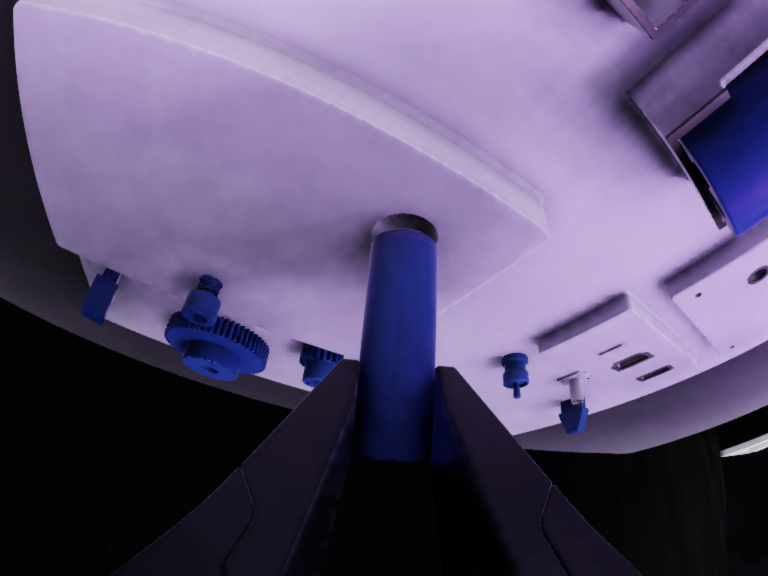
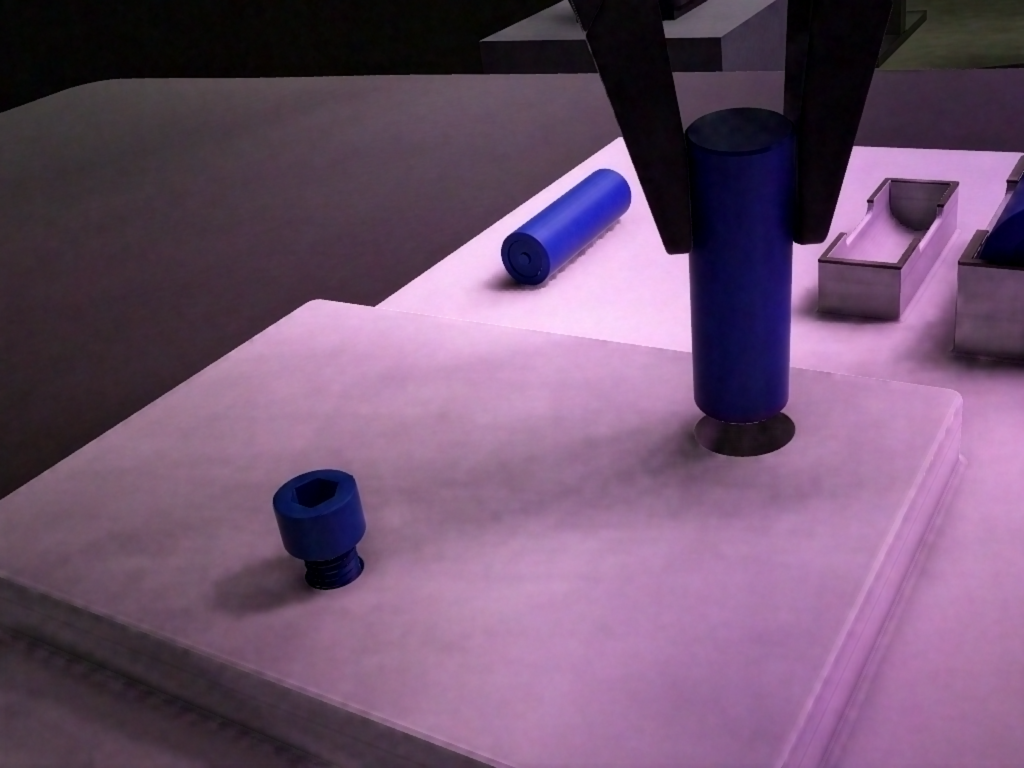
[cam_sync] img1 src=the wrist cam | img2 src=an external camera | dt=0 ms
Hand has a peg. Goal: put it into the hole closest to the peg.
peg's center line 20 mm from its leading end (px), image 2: (739, 298)
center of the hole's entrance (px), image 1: (404, 237)
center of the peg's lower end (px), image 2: (740, 396)
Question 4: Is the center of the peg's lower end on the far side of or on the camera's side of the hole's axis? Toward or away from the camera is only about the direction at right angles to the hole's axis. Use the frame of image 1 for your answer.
camera's side
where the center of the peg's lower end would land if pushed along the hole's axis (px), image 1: (405, 231)
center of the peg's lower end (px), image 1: (404, 246)
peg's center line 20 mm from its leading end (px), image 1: (399, 323)
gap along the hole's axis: 5 mm
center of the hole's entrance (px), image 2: (744, 429)
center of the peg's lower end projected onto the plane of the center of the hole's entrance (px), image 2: (742, 422)
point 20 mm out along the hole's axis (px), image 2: (739, 325)
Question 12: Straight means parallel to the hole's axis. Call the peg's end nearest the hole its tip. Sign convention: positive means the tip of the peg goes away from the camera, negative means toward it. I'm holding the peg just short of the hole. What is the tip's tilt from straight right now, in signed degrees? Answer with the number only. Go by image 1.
-8.0
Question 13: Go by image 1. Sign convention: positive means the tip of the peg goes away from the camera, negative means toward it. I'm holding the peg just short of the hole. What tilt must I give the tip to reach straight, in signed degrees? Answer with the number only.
8.0
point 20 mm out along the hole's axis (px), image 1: (399, 303)
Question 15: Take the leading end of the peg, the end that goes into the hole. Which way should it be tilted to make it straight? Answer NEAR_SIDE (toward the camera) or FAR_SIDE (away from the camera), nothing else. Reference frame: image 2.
NEAR_SIDE
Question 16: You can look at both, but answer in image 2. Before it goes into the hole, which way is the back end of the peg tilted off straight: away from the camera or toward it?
The back end is tilted 7.9° toward the camera.
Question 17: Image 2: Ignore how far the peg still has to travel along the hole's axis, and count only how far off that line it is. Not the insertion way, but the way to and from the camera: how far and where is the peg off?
2 mm too far from the camera
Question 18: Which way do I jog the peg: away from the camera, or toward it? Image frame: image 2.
toward
